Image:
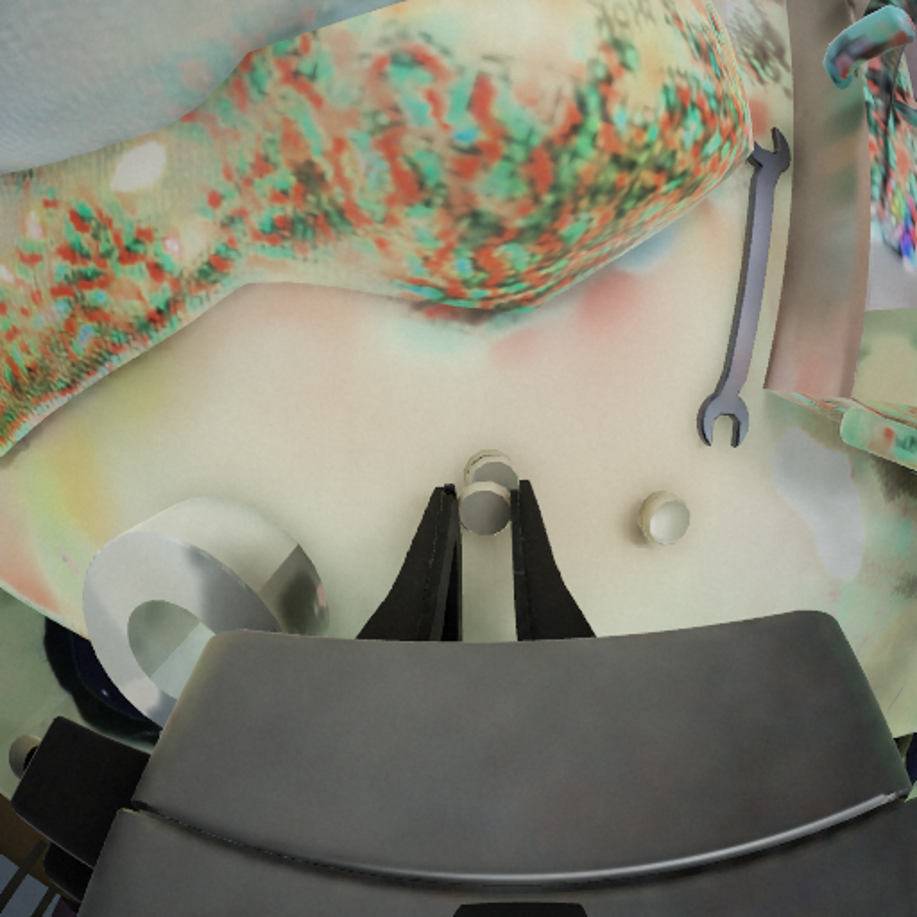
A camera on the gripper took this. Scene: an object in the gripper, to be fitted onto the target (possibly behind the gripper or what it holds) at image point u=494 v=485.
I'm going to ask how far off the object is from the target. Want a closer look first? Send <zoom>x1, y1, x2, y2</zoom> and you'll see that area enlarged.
<zoom>420, 380, 600, 560</zoom>
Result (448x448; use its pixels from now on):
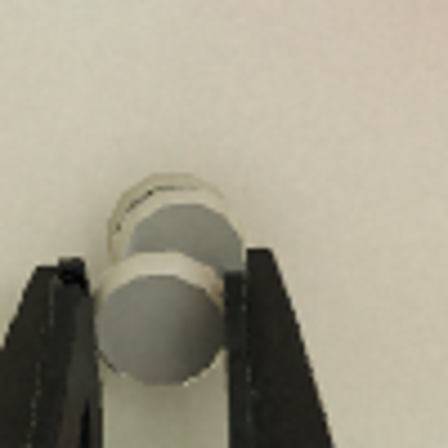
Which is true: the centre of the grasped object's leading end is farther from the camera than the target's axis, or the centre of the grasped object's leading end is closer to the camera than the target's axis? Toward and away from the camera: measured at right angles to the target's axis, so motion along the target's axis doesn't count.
farther
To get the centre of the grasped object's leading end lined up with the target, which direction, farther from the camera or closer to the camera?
closer
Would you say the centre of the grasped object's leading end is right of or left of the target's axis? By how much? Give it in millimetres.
4.0 mm left
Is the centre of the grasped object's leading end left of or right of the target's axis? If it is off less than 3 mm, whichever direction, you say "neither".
left
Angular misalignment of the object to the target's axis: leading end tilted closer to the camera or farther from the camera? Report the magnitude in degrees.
Can't tell exactly from this view: somewhere between 15° closer and 14° farther. I'd look again from closer, or from another side.
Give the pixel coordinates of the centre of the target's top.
(184, 262)
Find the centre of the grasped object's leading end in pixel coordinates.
(161, 311)
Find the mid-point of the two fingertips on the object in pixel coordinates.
(158, 292)
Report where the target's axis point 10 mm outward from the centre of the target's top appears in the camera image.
(192, 284)
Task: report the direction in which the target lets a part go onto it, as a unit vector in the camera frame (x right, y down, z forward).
[-0.01, -0.19, 0.98]
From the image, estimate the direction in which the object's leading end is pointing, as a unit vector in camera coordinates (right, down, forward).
[0.09, -0.40, 0.91]
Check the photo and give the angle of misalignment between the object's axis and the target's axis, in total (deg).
14
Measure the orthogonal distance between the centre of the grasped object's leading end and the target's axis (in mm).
5.4
